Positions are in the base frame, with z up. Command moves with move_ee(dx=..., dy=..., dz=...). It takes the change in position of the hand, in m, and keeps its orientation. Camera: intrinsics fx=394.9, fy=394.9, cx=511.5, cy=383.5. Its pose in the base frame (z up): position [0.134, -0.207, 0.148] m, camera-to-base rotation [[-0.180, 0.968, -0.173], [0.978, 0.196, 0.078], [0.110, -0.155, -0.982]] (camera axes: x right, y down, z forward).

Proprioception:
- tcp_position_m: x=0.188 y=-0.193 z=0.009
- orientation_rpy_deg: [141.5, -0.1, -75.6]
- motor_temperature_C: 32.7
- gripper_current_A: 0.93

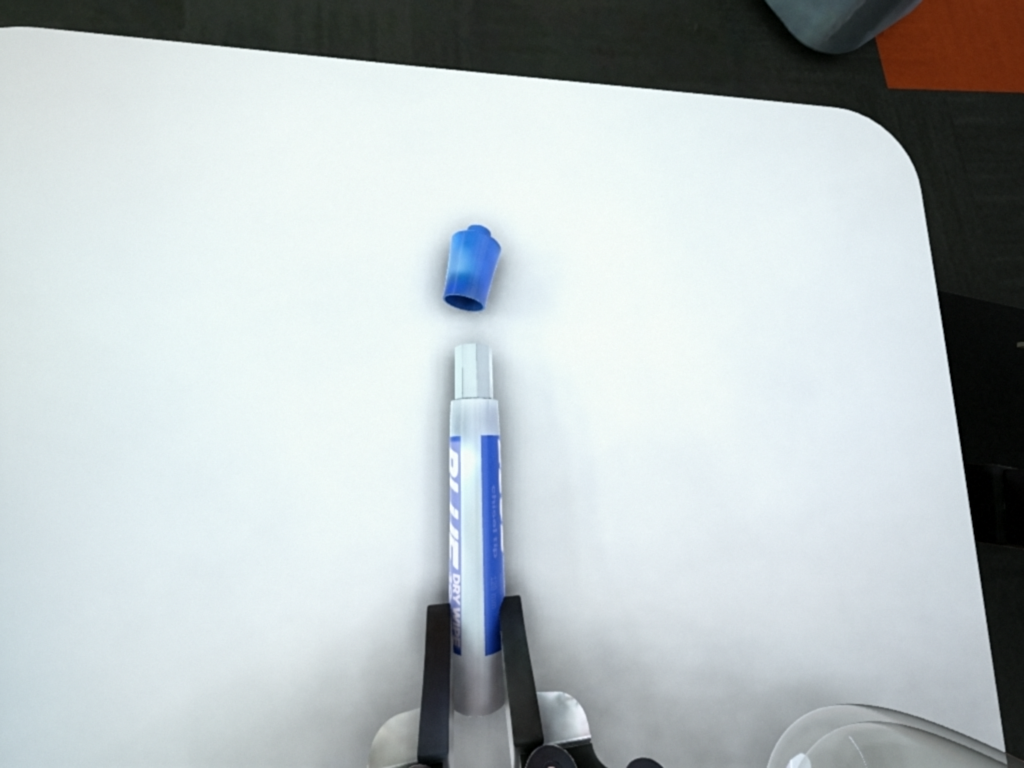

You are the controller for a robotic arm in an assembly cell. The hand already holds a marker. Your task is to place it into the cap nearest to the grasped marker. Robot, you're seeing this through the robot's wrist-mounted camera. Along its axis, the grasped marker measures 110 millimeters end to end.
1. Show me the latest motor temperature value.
32.7 C
